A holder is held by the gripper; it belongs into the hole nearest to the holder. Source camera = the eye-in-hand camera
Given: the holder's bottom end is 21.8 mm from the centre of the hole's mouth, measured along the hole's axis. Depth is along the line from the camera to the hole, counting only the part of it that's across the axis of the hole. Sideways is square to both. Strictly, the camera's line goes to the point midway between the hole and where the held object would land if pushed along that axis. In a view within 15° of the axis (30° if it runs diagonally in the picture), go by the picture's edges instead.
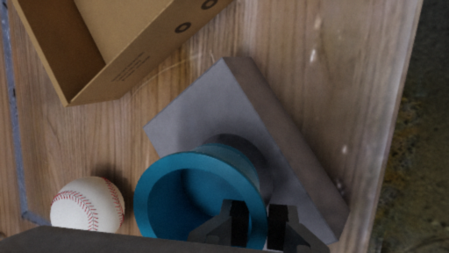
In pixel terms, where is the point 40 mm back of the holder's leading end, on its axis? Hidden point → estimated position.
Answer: [198, 216]
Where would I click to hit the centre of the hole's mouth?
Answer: [230, 177]
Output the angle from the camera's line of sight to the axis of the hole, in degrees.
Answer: 35.2°
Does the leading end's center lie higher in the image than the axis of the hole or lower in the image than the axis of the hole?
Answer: Higher
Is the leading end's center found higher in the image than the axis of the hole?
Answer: Yes
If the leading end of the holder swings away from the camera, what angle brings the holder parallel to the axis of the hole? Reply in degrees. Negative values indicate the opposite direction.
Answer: -8.4
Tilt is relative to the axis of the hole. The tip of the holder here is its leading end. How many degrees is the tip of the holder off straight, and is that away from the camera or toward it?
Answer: 8.4°, away from the camera
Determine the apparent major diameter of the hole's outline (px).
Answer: 91 px
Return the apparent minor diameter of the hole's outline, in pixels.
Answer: 74 px
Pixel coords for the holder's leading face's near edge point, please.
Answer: [249, 159]
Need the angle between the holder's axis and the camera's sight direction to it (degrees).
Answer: 31.7°
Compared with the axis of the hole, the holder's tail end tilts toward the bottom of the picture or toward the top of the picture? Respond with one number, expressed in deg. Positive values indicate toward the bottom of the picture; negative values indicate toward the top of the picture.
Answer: 13.9
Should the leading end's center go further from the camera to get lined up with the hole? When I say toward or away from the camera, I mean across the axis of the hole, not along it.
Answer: Yes
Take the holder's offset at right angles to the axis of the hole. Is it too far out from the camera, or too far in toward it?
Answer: Too far in toward the camera, 5.3 mm.
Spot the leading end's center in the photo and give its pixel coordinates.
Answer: [218, 182]
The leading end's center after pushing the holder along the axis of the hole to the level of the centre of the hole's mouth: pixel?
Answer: [233, 171]
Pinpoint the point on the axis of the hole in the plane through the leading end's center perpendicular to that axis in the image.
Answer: [214, 188]
